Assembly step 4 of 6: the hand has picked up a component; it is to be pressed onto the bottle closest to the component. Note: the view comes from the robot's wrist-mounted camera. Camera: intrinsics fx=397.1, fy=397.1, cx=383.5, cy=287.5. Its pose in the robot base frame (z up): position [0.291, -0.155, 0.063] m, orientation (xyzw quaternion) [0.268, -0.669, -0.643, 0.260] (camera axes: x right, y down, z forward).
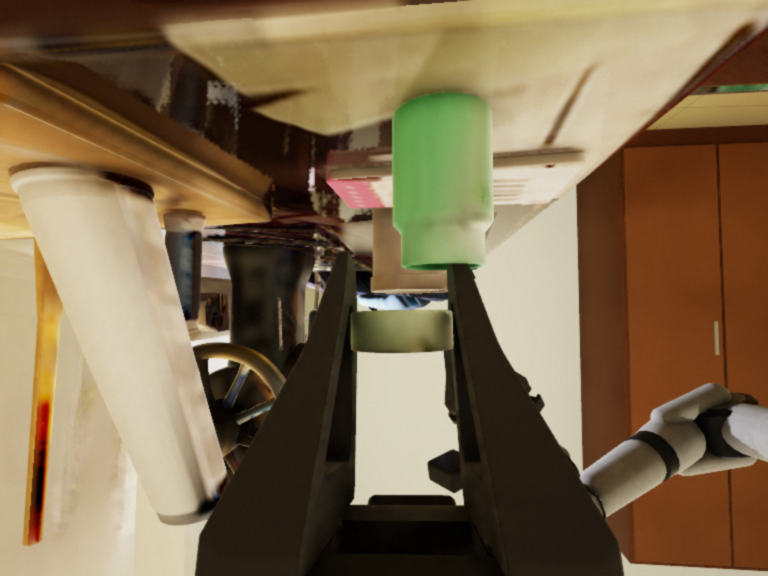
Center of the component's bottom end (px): (401, 311)
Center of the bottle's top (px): (442, 267)
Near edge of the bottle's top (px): (445, 262)
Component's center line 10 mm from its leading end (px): (401, 345)
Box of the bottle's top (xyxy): [401, 262, 485, 270]
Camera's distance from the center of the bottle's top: 12.1 cm
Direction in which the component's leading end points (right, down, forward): [-0.02, -1.00, 0.08]
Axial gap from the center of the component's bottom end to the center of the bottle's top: 13.1 mm
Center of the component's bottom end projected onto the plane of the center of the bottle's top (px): (400, 266)
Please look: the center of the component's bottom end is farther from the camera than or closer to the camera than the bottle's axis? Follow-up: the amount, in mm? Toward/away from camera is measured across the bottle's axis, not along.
Unclear from this view: probably between 9.0 mm closer and 4.0 mm farther. A closer look or another angle would help.
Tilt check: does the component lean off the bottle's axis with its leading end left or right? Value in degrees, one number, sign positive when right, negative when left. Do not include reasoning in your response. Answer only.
-1
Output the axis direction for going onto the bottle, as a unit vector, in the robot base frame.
[0.00, 0.00, -1.00]
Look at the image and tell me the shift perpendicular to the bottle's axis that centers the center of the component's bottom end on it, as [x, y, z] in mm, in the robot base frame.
[-11.3, -6.6, 0.0]
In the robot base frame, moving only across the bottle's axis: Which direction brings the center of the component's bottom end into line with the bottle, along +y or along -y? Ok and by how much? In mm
6.6 mm -y
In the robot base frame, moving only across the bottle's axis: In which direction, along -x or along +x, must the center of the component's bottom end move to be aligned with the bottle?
-x
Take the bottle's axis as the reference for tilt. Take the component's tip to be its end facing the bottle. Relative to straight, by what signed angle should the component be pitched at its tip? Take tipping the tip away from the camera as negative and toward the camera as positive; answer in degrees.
+2°
